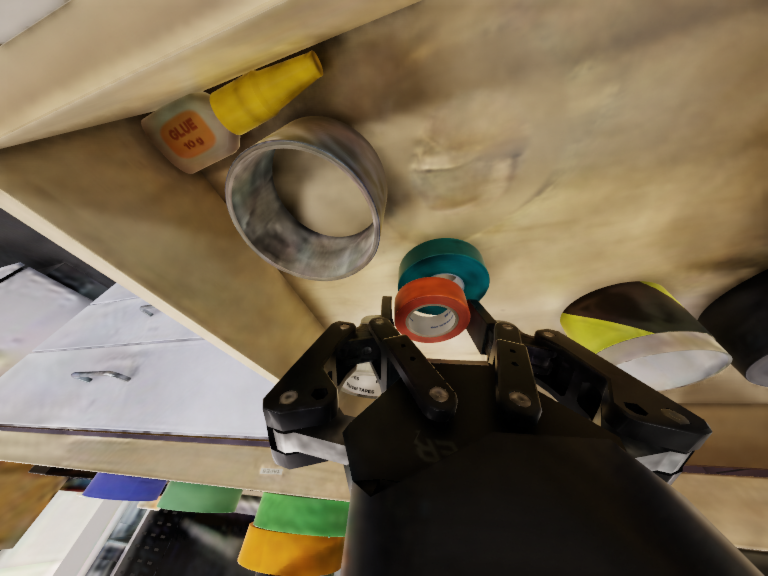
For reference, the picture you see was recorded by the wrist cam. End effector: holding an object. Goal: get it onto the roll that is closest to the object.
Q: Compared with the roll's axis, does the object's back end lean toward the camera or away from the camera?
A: Toward
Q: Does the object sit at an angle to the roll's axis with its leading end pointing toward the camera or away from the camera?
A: Away
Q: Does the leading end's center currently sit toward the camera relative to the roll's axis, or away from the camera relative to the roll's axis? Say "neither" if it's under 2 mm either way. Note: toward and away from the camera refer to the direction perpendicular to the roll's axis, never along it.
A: Toward
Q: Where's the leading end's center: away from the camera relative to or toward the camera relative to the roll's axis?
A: Toward
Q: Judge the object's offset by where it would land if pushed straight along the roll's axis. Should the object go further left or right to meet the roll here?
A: right
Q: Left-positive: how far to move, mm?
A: -11.3 mm
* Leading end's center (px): (429, 302)
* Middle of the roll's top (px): (442, 289)
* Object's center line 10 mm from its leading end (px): (430, 312)
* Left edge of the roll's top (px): (398, 293)
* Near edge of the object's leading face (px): (425, 276)
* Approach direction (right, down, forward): [0.08, -0.73, 0.68]
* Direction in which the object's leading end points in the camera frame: [0.05, -0.67, 0.74]
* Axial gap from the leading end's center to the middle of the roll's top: 16.8 mm
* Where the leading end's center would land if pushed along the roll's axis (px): (427, 286)
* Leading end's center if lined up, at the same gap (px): (444, 305)
